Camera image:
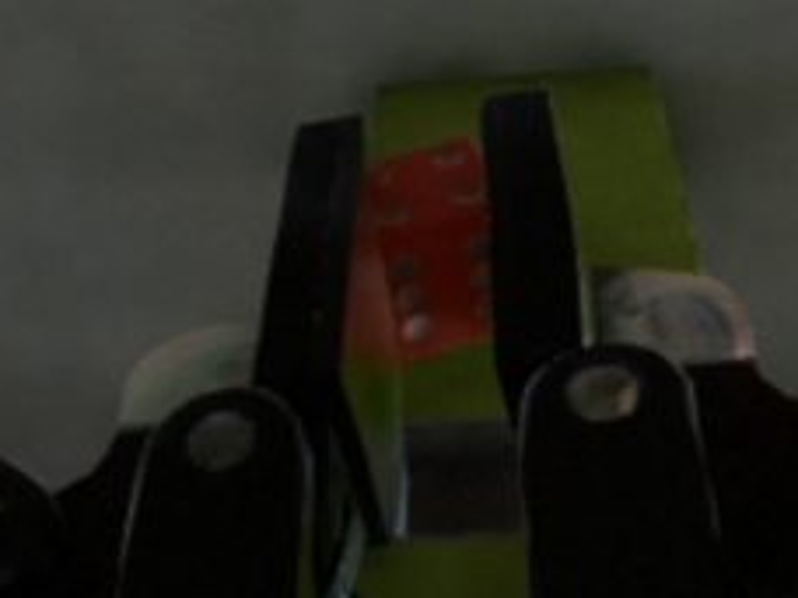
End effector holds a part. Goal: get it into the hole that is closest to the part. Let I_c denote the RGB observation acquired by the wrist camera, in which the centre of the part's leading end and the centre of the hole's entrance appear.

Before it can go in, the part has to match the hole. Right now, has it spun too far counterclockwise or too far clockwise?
counterclockwise
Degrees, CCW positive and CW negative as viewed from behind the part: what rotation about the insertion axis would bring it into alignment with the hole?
-16°
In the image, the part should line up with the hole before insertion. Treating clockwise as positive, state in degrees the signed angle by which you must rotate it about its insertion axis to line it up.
+16°
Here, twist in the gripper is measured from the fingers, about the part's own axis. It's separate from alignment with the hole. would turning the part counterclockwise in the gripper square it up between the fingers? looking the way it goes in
no
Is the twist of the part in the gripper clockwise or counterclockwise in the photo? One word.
counterclockwise
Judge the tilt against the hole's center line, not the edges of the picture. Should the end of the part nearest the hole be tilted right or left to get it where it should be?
left
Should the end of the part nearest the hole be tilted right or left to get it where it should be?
left
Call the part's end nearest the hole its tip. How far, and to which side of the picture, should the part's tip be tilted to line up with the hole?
3° to the left
